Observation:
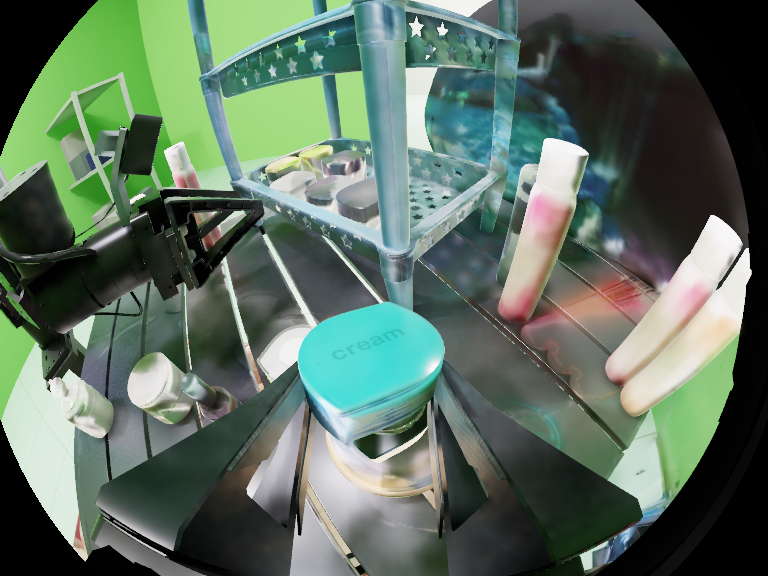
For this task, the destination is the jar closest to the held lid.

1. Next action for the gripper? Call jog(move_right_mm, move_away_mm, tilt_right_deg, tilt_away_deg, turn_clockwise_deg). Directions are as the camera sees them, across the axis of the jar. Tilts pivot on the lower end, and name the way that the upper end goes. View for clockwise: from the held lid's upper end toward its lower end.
jog(4.2, 2.5, -7, -18, 0)
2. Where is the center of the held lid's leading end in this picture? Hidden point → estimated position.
(371, 375)
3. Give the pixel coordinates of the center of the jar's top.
(385, 392)
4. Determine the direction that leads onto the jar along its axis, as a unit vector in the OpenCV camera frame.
[0.06, 0.69, 0.72]
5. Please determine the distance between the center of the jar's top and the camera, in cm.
12.7 cm
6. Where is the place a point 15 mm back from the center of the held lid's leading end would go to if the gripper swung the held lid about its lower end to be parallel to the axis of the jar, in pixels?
(366, 354)
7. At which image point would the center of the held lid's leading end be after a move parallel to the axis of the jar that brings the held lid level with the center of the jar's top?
(377, 398)
